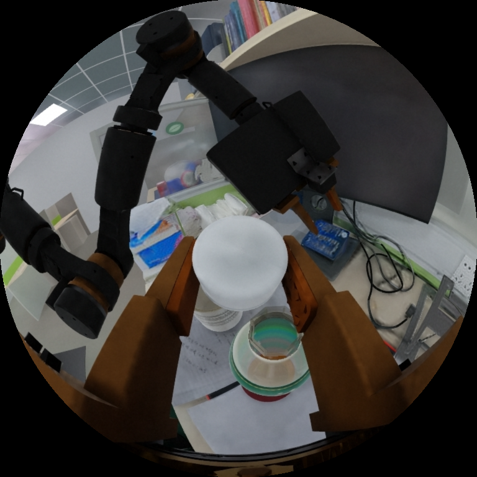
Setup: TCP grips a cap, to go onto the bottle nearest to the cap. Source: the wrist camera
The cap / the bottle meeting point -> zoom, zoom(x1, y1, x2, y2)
zoom(190, 230, 380, 420)
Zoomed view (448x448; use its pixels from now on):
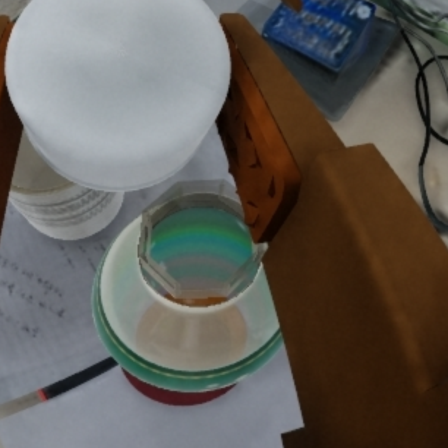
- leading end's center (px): (116, 98)
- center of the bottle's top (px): (202, 231)
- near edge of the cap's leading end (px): (118, 192)
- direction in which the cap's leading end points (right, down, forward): [-0.01, 0.56, 0.83]
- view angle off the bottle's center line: 23°

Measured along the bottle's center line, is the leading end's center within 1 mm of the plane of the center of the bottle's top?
no
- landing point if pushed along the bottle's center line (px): (135, 180)
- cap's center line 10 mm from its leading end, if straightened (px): (106, 50)

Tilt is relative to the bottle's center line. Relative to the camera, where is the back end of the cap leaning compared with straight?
Toward the camera

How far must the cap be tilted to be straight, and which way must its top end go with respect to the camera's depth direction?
21 degrees, top end away from the camera

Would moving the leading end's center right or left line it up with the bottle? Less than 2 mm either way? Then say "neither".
right

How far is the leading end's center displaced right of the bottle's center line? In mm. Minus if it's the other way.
-12.0

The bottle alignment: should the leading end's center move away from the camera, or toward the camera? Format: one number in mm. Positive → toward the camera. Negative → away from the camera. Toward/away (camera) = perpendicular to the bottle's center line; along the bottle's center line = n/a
13.6

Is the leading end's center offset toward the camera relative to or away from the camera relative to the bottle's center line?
away
